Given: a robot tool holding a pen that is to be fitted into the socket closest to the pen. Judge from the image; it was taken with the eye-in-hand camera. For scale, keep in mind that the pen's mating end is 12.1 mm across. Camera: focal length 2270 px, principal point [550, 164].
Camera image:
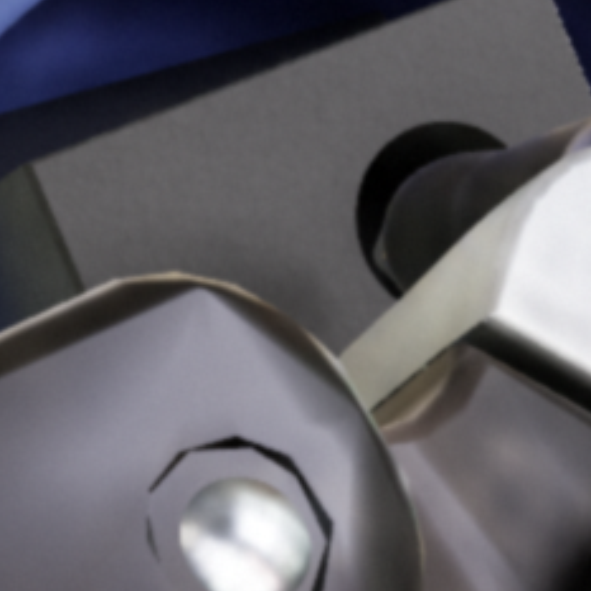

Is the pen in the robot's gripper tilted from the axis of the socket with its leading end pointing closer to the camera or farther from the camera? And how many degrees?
farther, 1°
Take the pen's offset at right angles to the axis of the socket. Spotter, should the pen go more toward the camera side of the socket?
No
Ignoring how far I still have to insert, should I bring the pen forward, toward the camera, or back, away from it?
I should bring it back.
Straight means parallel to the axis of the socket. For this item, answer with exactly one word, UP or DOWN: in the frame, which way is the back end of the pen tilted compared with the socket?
DOWN
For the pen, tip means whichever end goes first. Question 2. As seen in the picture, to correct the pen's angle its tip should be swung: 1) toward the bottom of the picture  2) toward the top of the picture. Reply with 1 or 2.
1
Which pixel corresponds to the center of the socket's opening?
[450, 219]
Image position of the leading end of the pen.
[389, 254]
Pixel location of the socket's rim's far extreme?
[537, 192]
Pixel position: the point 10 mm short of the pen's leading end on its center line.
[433, 244]
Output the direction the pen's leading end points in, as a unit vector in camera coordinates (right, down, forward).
[-0.39, 0.11, 0.91]
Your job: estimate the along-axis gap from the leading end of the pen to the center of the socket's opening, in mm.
10 mm
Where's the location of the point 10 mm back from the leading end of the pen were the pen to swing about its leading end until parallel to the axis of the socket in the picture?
[434, 240]
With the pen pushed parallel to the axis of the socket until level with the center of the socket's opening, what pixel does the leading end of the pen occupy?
[347, 267]
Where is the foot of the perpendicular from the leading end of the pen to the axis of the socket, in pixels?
[497, 204]
